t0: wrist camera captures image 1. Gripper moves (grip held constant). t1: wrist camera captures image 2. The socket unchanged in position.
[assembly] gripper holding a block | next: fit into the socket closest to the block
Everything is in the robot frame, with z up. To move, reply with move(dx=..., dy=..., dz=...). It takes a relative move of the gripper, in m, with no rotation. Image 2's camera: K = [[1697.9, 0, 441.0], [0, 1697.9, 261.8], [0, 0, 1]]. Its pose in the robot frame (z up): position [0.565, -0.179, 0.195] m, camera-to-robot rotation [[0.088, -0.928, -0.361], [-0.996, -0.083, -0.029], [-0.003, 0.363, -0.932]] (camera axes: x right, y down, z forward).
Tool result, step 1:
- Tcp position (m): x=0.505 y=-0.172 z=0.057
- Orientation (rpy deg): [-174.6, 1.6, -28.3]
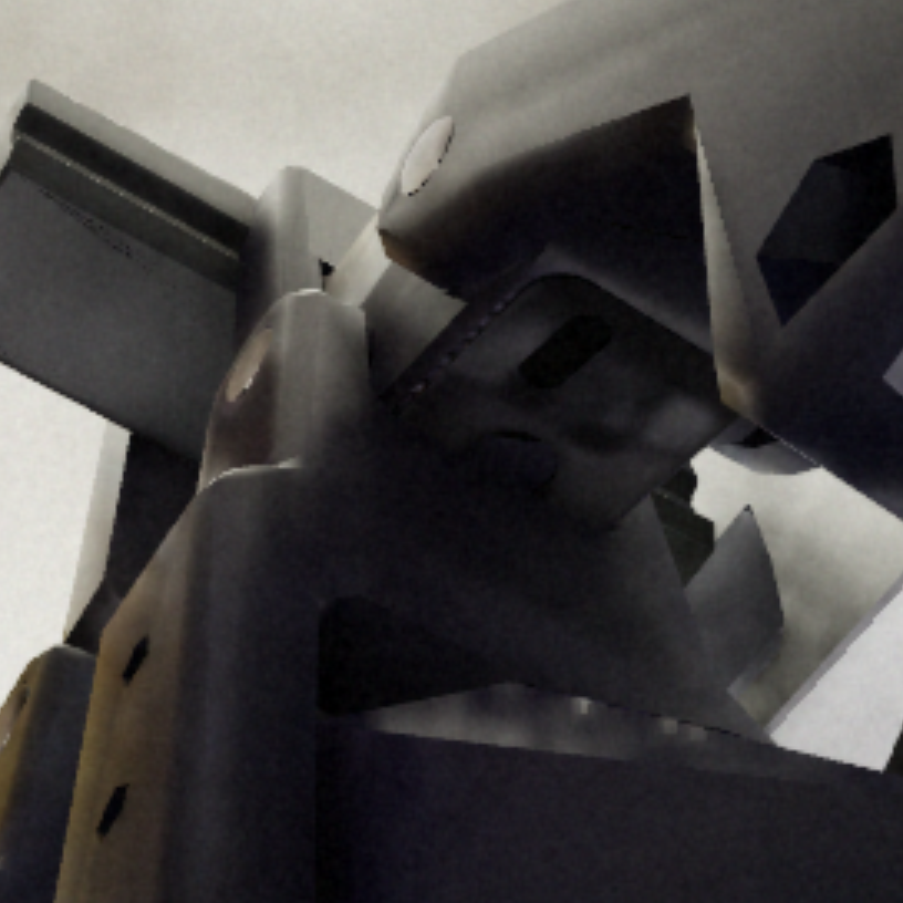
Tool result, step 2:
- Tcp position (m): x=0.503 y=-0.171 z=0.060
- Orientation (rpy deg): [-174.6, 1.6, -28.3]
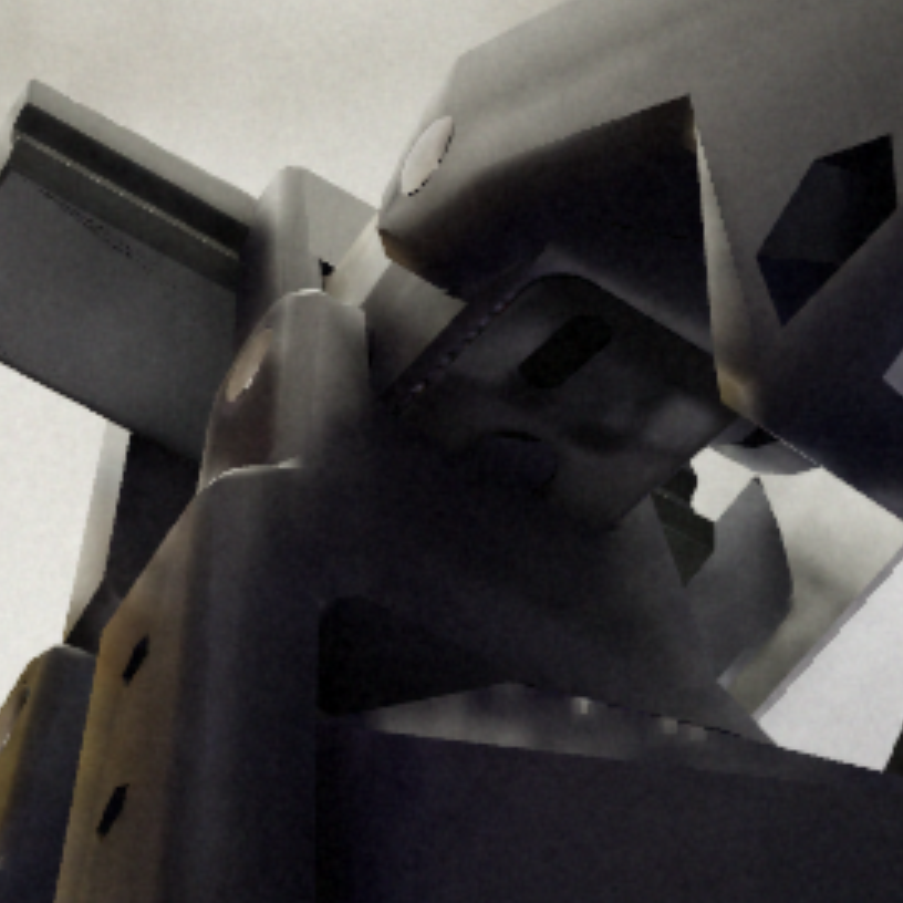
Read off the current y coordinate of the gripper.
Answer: -0.171

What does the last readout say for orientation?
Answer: [-174.6, 1.6, -28.3]

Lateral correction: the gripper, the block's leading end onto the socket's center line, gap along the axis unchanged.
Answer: move(dx=0.001, dy=-0.001, dz=0.009)

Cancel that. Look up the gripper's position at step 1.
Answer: x=0.505 y=-0.172 z=0.057
